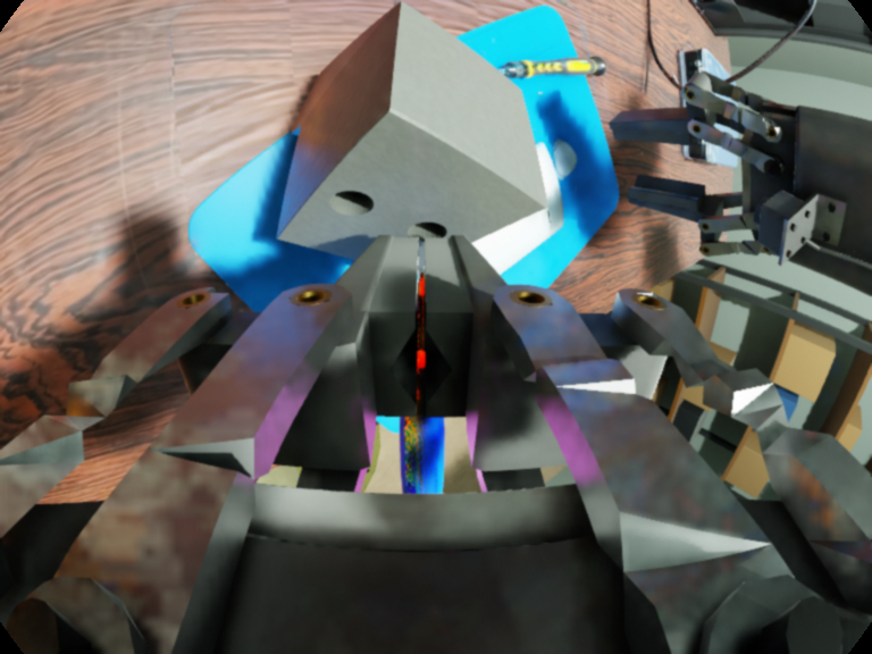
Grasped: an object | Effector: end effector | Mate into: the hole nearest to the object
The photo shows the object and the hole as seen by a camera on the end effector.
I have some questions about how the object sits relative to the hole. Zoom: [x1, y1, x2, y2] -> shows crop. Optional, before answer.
[330, 220, 540, 430]
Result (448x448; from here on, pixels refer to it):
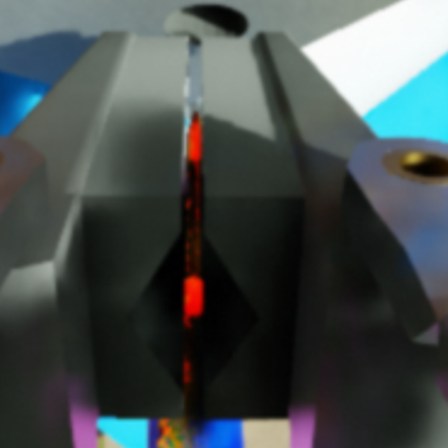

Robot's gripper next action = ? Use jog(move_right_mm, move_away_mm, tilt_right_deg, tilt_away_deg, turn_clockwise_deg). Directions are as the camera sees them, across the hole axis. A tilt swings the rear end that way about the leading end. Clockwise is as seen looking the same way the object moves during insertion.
jog(1.8, -0.6, 0, 17, 0)
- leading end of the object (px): [195, 113]
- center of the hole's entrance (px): [206, 25]
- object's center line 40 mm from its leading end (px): [195, 368]
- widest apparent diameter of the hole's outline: 85 px
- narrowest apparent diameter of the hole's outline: 41 px
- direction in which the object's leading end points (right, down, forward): [-0.02, -0.85, 0.53]
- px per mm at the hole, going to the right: 6.5

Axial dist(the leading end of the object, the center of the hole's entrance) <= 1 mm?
no
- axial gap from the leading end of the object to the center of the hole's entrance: 0.0146 m
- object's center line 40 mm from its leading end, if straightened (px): [199, 387]
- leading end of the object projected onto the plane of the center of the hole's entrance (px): [195, 27]
